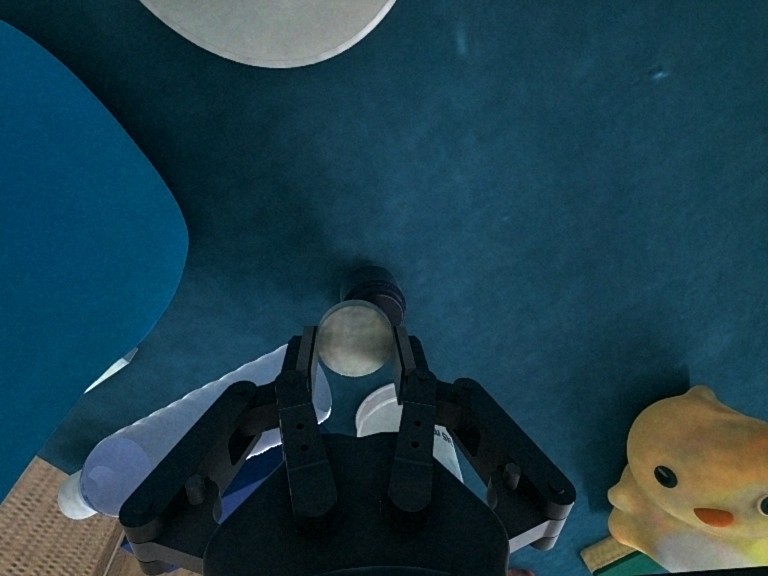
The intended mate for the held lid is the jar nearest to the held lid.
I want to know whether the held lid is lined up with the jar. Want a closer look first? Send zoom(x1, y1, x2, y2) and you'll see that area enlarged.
zoom(230, 250, 420, 440)
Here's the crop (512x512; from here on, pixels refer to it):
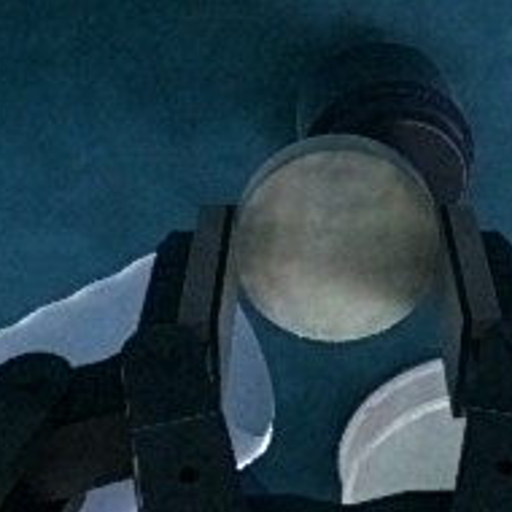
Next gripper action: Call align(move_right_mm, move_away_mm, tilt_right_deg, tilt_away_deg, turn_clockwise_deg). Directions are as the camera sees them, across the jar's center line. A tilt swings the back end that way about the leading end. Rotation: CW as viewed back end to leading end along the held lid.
align(14.1, 5.5, 2, 12, 0)
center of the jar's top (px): [396, 184]
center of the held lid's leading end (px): [336, 227]
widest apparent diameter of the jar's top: 156 px
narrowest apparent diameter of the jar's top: 129 px
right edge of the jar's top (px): [471, 167]
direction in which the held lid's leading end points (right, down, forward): [-0.09, -0.27, 0.96]
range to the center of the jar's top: 22.3 cm
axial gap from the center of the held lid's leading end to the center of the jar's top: 18.8 mm
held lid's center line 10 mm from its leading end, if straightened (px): [341, 257]
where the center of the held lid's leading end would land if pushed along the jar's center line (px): [328, 178]
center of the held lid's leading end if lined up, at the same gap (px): [409, 233]
